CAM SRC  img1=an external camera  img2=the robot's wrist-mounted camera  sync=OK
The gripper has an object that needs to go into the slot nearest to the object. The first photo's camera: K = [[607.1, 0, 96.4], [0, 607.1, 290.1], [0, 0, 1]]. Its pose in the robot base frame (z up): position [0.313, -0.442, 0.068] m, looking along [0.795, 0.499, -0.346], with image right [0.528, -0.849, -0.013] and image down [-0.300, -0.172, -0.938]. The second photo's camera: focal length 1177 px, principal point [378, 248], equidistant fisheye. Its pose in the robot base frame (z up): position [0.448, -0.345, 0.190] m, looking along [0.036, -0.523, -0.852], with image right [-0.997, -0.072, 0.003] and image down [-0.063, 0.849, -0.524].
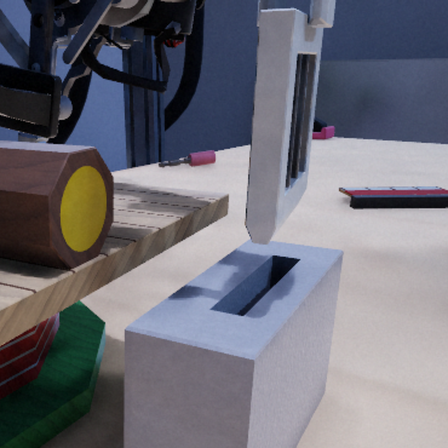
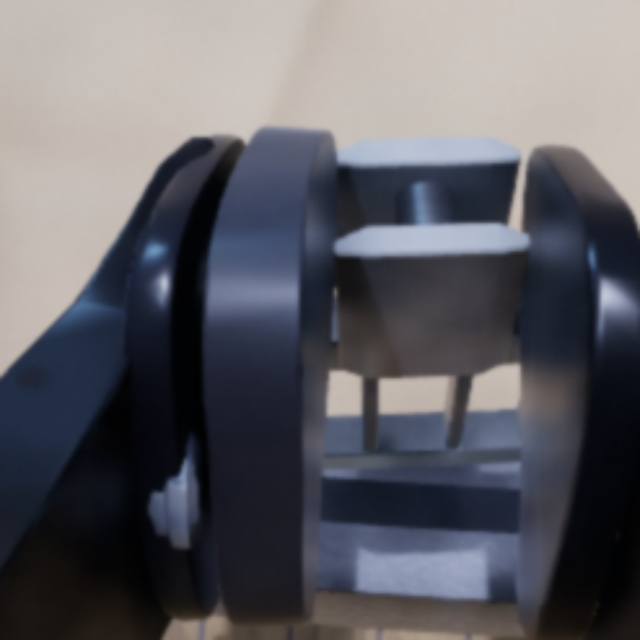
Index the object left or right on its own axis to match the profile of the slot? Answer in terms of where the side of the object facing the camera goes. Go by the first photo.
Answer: left
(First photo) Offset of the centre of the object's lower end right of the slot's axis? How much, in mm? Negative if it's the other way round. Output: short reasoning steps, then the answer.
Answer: Bottom at [278, 221], slot at [260, 281]
Gap along the axis ≈ 14.1 mm
Pushed straight in, it lands at [272, 280]
Its miss has a component of 12.2 px right
Scale that way ≈ 4.48 px/mm
Offset = 12.2 / 4.48 = 2.7 mm
So: 2.7
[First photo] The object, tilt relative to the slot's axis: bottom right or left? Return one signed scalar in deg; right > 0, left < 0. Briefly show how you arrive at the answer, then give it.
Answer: Bottom at [278, 221]
30 mm back along its center line: [290, 79]
If it were straight, that would be at [291, 79]
The difference has a component of 0.4 px left
At about 5.05 px/mm, that's 0.4 / 5.05 = 0.1 mm
Its upper end leans asin(0.1 / 30) = 0° that way
So: 0
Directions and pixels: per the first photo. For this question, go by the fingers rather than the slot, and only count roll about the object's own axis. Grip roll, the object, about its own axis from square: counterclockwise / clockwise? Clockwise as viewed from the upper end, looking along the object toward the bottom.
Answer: counterclockwise
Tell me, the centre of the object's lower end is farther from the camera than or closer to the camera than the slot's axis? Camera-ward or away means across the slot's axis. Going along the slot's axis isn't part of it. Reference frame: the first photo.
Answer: farther
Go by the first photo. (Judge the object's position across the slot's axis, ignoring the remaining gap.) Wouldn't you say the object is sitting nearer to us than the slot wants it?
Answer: No
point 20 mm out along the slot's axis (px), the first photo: [267, 195]
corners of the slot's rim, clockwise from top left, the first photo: [209, 309], [273, 255], [301, 259], [243, 316]
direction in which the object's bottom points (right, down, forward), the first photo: [0.02, 0.94, 0.35]
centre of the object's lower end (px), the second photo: [408, 457]
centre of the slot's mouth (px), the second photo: [418, 505]
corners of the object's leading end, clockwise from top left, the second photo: [262, 448], [551, 437], [554, 463], [263, 475]
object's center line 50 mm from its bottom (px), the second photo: [423, 279]
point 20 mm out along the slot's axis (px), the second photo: [423, 457]
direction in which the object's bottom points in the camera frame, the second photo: [-0.01, 0.52, 0.85]
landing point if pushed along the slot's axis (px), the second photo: [406, 490]
